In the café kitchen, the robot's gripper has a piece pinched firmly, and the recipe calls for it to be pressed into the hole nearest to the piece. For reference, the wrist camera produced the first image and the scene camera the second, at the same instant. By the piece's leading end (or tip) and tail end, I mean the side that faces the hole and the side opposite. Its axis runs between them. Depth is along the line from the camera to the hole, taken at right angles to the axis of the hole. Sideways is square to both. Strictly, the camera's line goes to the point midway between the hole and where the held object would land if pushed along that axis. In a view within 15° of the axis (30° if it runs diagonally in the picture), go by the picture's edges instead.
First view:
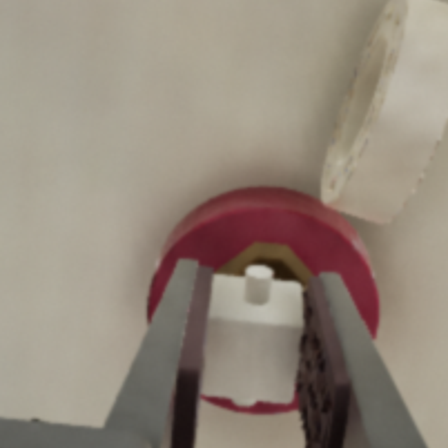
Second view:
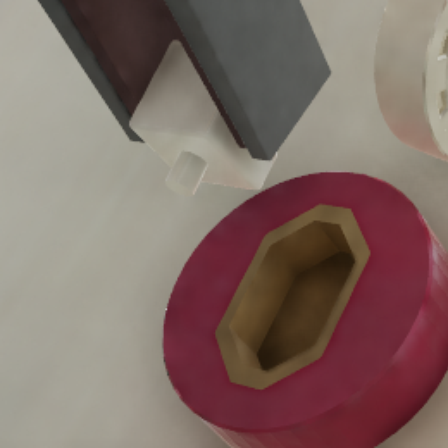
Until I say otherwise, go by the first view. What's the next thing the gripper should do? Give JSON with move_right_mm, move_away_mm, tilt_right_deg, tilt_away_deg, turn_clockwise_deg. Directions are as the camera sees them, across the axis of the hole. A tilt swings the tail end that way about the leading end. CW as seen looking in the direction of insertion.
{"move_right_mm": 2.0, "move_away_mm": 13.5, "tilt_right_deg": 0, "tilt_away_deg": -3, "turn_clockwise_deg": 0}
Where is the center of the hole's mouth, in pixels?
[261, 318]
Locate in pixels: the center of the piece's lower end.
[252, 315]
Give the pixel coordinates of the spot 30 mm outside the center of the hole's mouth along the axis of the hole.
[260, 387]
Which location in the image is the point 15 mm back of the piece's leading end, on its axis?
[250, 356]
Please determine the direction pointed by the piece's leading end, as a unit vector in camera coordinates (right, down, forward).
[0.09, -0.54, 0.84]
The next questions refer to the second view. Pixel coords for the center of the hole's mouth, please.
[292, 293]
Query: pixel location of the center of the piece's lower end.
[241, 143]
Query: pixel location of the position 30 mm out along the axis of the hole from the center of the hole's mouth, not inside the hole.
[207, 196]
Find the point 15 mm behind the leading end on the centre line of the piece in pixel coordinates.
[195, 92]
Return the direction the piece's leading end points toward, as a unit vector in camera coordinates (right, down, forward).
[0.44, 0.53, 0.72]
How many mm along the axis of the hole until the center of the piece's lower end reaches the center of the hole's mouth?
25.5 mm
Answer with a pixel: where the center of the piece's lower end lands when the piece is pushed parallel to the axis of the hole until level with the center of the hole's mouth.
[309, 226]
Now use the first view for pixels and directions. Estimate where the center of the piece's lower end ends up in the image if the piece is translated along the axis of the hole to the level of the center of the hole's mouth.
[254, 262]
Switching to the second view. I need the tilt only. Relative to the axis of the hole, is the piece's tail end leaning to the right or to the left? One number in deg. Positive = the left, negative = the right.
3
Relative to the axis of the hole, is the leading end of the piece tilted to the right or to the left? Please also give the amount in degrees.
right, 3 deg
